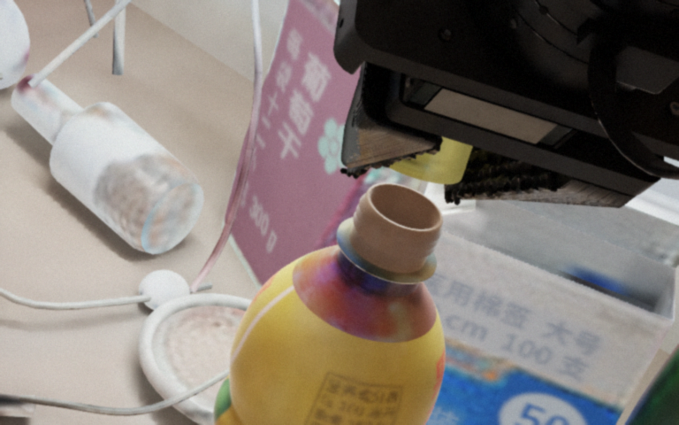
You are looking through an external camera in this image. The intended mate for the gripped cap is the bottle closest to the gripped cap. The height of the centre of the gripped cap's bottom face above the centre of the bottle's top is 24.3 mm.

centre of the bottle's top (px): (404, 207)
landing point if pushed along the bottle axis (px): (382, 228)
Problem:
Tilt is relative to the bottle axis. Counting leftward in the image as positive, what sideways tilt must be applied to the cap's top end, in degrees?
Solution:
-3°
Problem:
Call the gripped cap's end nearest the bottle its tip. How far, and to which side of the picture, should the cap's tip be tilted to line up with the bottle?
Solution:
3° to the left
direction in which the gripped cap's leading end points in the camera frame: [-0.32, 0.89, 0.32]
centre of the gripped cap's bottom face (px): (411, 161)
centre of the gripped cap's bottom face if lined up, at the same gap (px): (433, 141)
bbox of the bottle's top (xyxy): [365, 182, 443, 232]
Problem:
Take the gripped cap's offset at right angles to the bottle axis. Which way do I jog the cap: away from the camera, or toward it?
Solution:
away
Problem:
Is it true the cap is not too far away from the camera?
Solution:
Yes
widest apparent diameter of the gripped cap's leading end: 107 px
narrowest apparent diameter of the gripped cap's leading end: 29 px
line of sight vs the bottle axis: 60°
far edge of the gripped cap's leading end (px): (417, 148)
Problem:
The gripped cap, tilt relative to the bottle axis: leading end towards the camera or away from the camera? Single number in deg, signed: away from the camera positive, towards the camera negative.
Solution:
-12
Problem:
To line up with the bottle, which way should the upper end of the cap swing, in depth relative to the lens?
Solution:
Toward the lens
